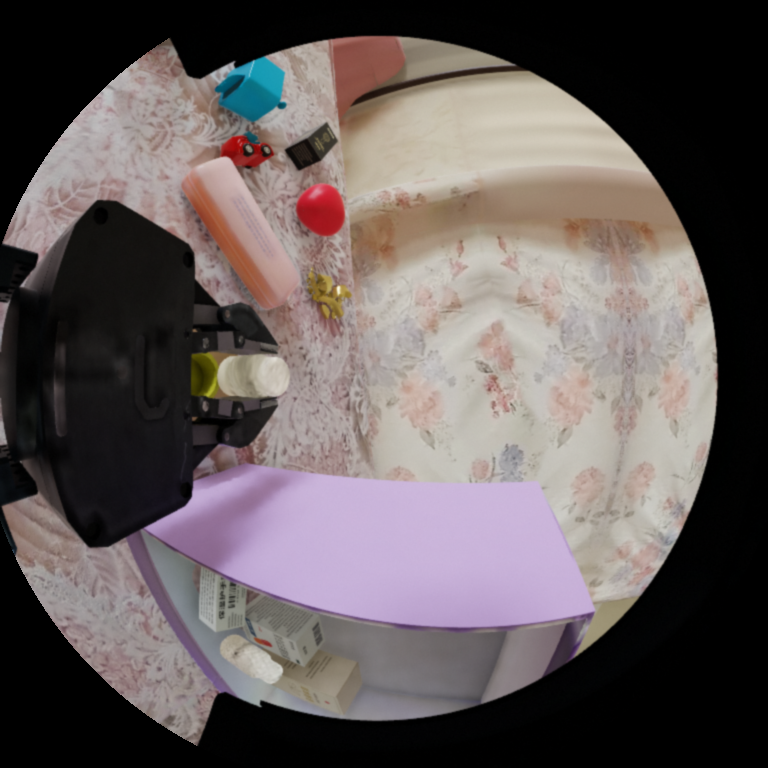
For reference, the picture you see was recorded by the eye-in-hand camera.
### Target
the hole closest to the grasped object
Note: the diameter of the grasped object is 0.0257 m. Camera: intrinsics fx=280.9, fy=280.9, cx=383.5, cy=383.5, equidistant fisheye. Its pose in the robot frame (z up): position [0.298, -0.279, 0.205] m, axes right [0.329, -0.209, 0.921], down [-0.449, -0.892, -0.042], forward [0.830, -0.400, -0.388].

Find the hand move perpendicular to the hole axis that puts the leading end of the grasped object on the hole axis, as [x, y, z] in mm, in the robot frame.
[-16.6, 8.4, 0.0]
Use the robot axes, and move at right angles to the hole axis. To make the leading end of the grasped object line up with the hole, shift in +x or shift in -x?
-x
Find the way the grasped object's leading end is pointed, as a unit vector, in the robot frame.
[0.04, 0.06, -1.00]
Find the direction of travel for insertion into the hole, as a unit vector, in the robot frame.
[0.00, 0.00, -1.00]
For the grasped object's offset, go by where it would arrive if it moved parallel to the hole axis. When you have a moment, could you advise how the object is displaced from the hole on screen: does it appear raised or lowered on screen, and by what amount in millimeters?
Lowered, 2.1 mm
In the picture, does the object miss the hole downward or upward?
It misses downward in the picture.
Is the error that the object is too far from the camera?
Yes
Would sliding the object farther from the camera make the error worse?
Yes
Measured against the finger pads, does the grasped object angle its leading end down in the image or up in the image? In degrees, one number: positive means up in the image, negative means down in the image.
0
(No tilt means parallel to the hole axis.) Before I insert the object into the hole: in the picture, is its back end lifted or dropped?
Dropped
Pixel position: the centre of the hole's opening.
(198, 376)
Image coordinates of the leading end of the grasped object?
(232, 376)
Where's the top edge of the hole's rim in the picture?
(196, 353)
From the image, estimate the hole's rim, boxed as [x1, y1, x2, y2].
[179, 353, 216, 399]
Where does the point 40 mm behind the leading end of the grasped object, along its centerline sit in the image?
(273, 376)
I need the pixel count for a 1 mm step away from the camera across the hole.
1.3
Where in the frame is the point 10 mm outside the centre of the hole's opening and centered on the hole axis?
(206, 375)
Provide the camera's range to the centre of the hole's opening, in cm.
19.2 cm
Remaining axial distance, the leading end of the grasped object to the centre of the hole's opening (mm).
13.2 mm
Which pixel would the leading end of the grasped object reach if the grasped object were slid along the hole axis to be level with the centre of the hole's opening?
(221, 377)
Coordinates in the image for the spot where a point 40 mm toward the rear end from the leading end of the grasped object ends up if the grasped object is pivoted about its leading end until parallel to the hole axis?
(273, 371)
